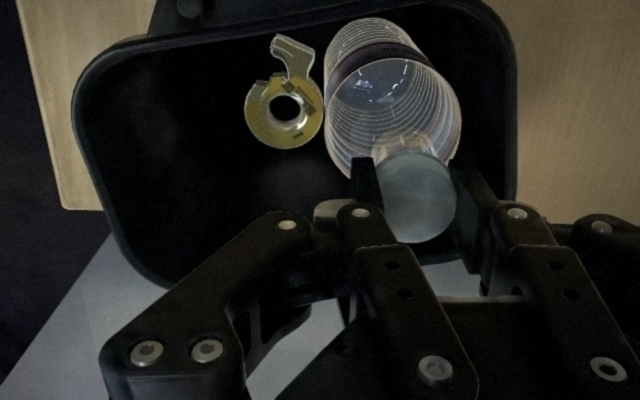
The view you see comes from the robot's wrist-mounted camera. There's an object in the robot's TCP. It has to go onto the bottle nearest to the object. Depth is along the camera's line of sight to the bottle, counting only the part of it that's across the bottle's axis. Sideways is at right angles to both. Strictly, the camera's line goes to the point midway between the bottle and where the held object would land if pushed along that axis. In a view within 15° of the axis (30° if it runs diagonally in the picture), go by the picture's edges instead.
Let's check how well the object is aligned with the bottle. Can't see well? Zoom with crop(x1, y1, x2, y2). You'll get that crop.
crop(300, 80, 460, 240)
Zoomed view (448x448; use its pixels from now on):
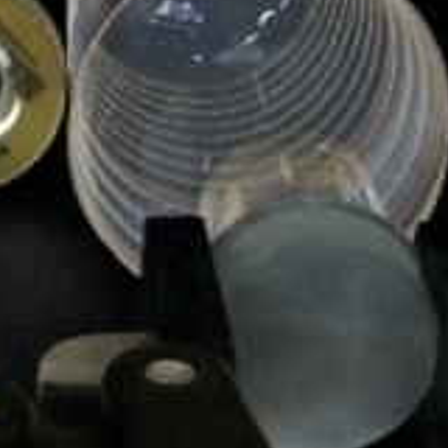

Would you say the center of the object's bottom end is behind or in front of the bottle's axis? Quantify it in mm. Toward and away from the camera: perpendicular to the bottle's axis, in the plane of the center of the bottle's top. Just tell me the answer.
In front, 6 mm

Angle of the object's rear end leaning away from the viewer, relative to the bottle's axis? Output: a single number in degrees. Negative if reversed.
0

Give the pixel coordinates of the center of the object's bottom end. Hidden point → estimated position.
(304, 309)

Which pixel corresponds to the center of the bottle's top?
(299, 251)

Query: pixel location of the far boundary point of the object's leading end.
(339, 408)

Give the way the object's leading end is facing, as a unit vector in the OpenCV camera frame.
[0.00, -0.47, 0.88]

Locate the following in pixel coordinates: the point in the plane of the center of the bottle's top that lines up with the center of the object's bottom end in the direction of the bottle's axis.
(273, 216)
